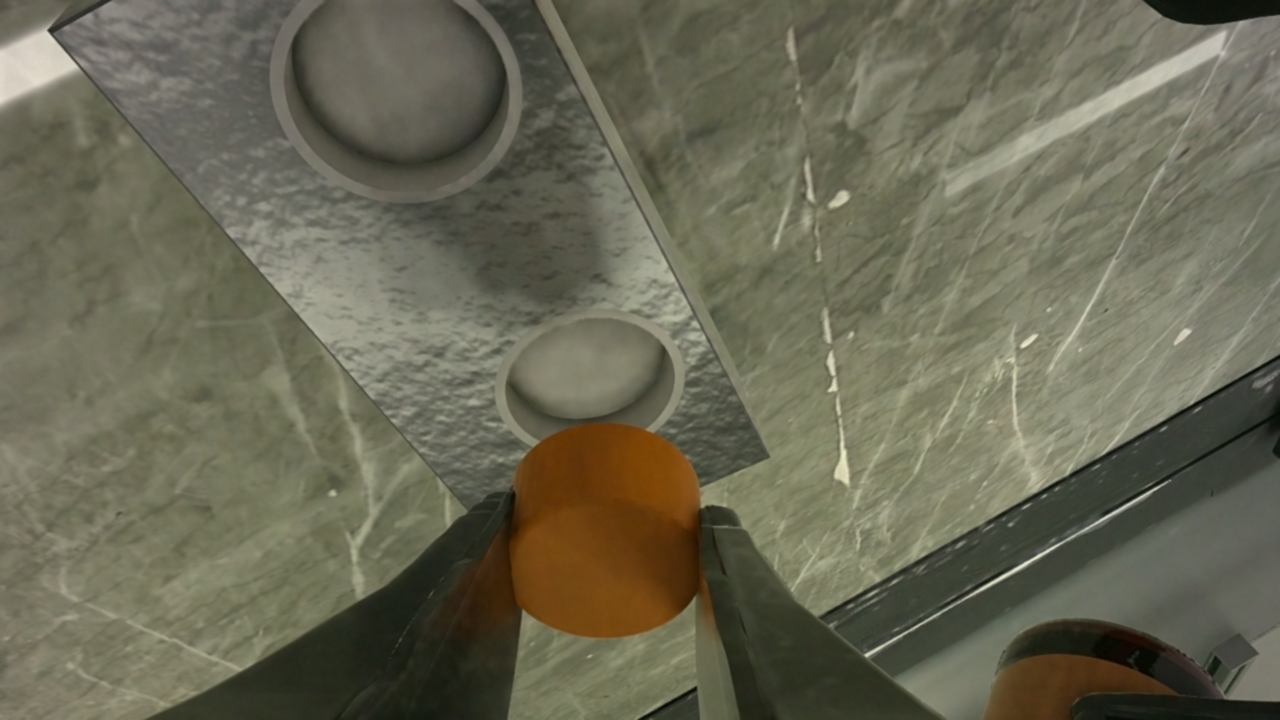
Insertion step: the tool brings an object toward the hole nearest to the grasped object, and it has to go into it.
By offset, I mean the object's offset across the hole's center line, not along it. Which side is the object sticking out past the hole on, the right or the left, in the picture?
left
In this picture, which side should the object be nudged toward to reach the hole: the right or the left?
It should be nudged toward the right.
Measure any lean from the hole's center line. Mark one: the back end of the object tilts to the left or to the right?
left
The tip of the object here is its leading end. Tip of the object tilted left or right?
Right
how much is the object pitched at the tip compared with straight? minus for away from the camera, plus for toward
-5°
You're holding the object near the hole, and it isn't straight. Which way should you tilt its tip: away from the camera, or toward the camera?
toward
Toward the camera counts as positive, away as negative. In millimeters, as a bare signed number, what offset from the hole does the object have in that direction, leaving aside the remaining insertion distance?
7.8
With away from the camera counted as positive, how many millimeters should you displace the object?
7.8 mm
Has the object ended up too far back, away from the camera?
No
